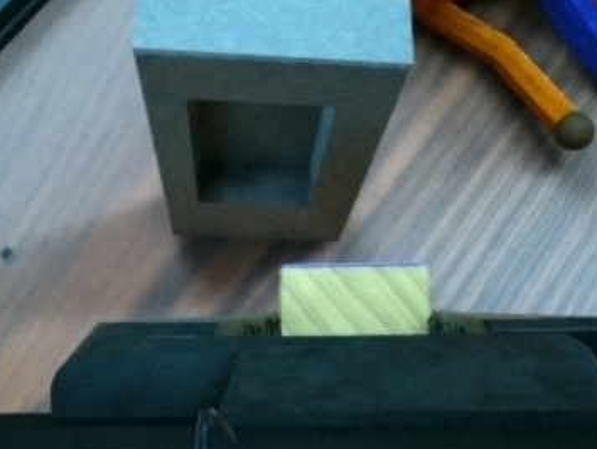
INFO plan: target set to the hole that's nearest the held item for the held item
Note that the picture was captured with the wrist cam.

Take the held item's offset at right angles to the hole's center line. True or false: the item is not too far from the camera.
False

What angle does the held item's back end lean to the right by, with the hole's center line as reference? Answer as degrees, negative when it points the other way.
0

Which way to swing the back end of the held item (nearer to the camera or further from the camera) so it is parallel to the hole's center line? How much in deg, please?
Nearer, 1°

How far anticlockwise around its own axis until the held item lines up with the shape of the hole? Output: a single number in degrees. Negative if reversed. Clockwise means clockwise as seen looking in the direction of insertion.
-10

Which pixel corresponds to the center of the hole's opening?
(257, 161)

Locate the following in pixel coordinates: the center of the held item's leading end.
(357, 296)

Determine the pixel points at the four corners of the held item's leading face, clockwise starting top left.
(278, 263), (428, 260), (415, 321), (304, 322)

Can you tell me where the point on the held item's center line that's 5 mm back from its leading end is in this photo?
(357, 317)

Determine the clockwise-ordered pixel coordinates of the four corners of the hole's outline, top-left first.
(186, 98), (336, 106), (309, 207), (197, 202)

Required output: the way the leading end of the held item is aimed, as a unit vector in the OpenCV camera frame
[0.00, -0.91, 0.42]

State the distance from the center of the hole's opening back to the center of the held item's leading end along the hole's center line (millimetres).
32.6 mm

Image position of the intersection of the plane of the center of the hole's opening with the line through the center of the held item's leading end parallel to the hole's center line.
(355, 174)

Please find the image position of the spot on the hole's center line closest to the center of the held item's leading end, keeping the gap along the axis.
(251, 287)
